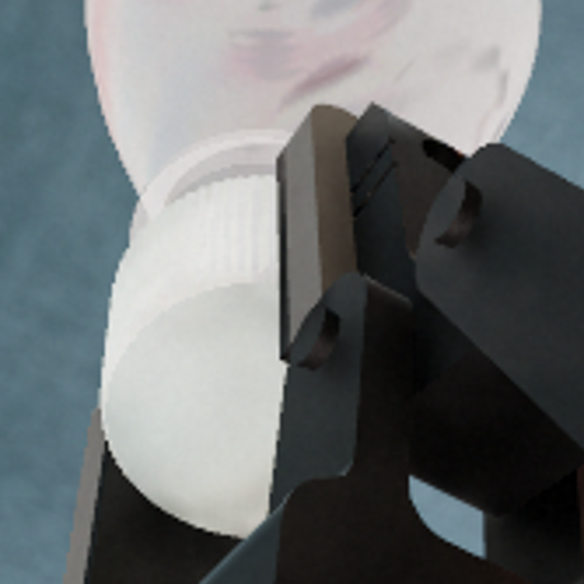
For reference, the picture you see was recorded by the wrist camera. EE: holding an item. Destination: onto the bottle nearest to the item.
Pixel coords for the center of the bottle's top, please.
x=270, y=257

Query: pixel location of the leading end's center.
x=265, y=305

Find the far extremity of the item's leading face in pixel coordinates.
x=246, y=427

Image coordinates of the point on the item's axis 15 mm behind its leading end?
x=265, y=397

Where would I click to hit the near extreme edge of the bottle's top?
x=289, y=141

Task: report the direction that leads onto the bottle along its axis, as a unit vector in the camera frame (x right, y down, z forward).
[0.09, -0.46, 0.89]

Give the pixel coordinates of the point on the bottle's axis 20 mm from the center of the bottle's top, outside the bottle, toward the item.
x=248, y=387

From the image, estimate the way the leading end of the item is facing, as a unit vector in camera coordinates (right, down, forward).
[-0.03, -0.37, 0.93]

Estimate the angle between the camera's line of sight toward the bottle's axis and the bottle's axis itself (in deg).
41 degrees

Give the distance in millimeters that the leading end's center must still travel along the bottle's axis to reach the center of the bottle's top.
8 mm

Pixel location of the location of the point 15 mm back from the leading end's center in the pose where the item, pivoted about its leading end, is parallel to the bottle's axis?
x=248, y=408

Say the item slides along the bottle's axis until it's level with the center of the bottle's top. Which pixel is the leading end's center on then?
x=273, y=254

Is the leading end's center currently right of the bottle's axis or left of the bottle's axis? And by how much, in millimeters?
0 mm

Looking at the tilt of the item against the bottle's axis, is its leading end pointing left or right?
left

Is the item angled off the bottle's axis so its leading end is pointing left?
yes

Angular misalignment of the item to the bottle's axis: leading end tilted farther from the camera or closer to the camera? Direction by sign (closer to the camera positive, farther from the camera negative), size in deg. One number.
-6

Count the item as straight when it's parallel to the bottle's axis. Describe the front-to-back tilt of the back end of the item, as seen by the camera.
Leaning toward the camera

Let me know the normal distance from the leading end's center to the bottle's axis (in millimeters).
1 mm
